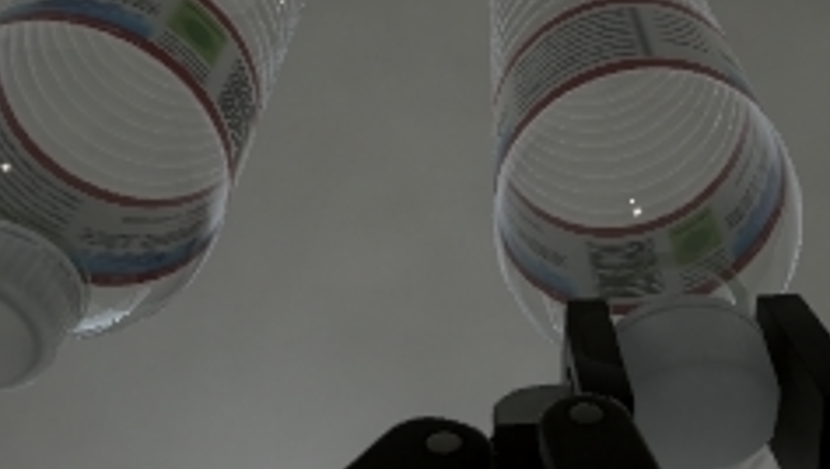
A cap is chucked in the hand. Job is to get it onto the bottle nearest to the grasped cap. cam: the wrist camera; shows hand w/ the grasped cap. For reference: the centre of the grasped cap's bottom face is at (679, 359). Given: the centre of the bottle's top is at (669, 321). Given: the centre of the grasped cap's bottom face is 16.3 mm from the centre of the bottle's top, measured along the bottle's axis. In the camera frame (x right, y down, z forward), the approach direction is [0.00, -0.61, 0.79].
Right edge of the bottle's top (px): (750, 301)
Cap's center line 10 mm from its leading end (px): (689, 401)
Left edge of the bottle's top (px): (590, 341)
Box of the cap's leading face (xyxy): [595, 294, 765, 417]
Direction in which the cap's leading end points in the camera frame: [0.00, -0.64, 0.77]
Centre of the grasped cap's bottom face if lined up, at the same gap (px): (684, 379)
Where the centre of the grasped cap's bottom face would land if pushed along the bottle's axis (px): (664, 302)
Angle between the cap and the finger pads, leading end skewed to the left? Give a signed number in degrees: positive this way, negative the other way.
0
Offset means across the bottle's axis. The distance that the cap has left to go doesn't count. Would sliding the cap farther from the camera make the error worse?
No
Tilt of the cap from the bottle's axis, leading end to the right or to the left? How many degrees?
Right, 1 deg
